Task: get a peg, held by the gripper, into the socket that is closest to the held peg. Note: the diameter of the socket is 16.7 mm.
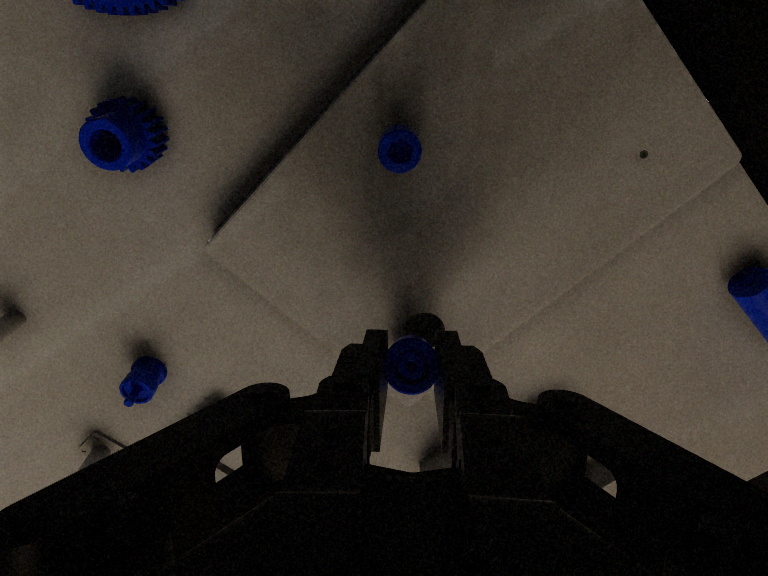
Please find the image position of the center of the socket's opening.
[422, 331]
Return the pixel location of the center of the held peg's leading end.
[411, 355]
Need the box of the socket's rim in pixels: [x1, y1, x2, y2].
[401, 312, 444, 349]
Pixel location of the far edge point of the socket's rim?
[424, 349]
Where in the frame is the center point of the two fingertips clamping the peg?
[411, 366]
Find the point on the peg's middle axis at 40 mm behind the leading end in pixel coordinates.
[411, 363]
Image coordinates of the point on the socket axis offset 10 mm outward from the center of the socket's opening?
[424, 346]
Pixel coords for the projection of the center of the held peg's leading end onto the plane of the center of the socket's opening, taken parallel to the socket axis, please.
[410, 347]
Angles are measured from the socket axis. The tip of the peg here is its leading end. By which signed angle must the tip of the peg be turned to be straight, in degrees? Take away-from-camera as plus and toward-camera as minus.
-33°
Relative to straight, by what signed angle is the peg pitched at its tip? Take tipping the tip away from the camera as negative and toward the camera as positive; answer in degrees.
-33°
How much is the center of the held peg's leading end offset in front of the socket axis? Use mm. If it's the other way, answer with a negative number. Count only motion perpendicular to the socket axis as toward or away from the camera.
-7
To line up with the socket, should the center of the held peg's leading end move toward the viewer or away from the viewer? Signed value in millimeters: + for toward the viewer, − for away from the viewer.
7
